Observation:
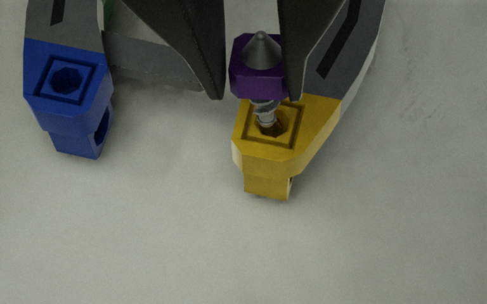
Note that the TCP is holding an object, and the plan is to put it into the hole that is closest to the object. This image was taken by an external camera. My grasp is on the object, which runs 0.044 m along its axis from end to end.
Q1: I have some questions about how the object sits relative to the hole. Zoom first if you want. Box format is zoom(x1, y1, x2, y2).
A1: zoom(200, 70, 320, 190)
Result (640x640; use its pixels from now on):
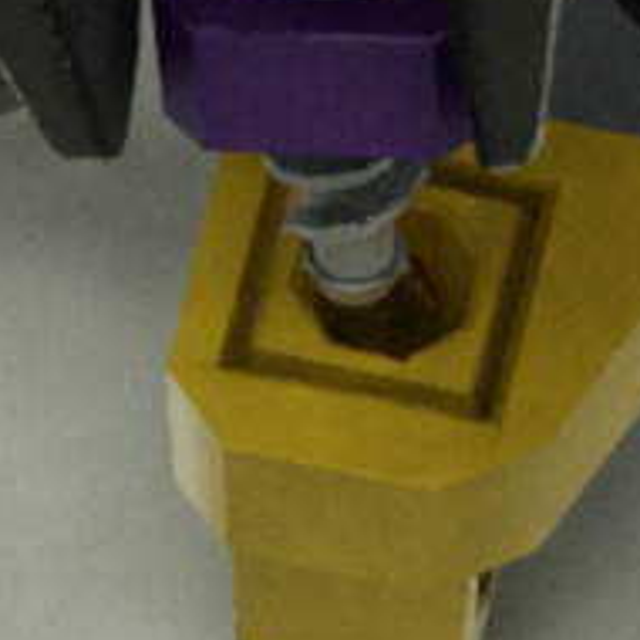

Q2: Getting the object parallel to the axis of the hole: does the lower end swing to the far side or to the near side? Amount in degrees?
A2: 11° to the far side

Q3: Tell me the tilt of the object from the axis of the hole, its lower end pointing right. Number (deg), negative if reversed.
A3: 3

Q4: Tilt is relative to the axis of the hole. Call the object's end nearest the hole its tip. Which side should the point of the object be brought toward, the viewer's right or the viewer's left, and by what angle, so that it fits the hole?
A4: The viewer's left, 3°

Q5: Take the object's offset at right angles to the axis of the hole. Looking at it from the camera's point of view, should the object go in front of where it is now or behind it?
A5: behind
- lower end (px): (356, 280)
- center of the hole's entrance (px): (388, 274)
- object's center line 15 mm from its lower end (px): (346, 128)
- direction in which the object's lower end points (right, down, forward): [0.07, 0.64, 0.77]
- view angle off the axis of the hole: 30°

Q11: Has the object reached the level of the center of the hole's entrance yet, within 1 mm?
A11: no
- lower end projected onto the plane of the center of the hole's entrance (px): (356, 332)
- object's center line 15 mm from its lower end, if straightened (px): (357, 164)
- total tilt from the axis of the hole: 12°
